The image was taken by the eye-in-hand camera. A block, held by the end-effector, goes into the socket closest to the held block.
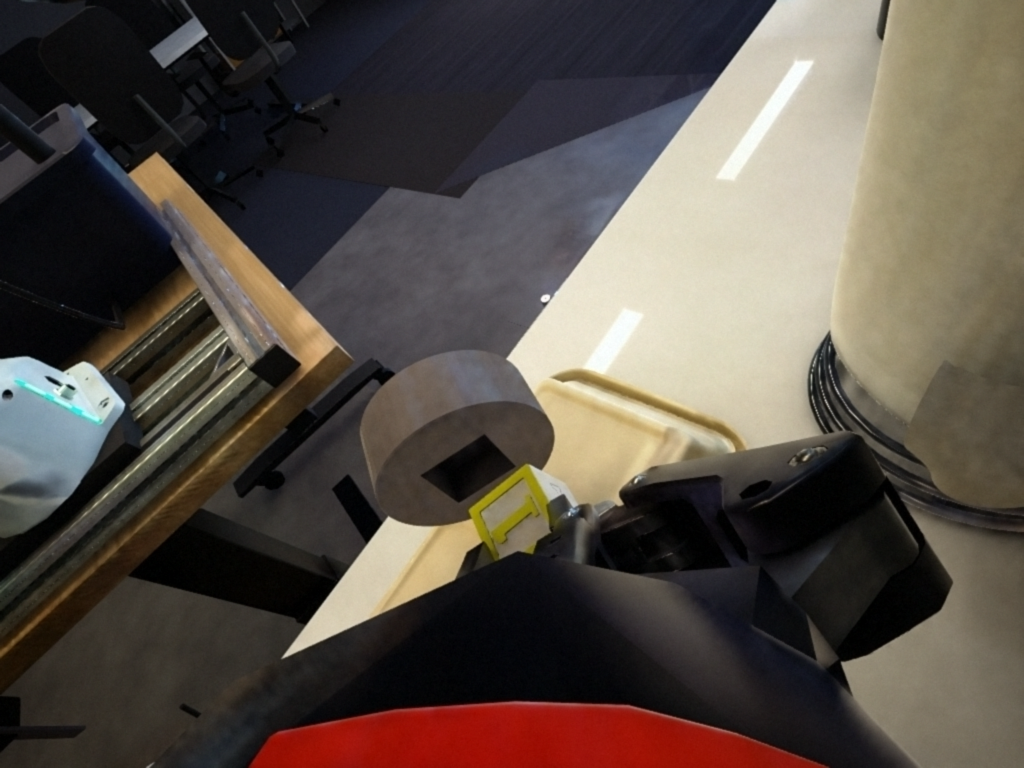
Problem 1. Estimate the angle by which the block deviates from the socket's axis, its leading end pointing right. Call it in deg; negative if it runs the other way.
-1.0
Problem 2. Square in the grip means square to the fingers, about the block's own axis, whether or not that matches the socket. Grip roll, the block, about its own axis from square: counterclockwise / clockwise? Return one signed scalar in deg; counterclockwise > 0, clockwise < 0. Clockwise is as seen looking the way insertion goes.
+14.1
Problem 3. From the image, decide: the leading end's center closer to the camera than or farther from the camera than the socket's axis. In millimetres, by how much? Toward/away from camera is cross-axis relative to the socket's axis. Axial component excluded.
9.2 mm closer
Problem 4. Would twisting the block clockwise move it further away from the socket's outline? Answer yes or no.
No
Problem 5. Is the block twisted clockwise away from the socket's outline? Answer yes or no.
No
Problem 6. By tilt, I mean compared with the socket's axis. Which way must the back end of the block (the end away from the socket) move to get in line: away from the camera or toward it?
Toward it
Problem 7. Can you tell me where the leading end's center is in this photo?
(519, 495)
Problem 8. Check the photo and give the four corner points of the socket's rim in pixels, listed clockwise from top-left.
(420, 475), (484, 434), (516, 466), (458, 503)
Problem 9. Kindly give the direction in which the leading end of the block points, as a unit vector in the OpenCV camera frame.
[-0.41, -0.67, 0.62]
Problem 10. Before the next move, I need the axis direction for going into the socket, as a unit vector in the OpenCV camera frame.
[-0.38, -0.66, 0.65]
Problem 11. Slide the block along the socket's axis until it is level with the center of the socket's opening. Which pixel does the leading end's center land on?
(494, 445)
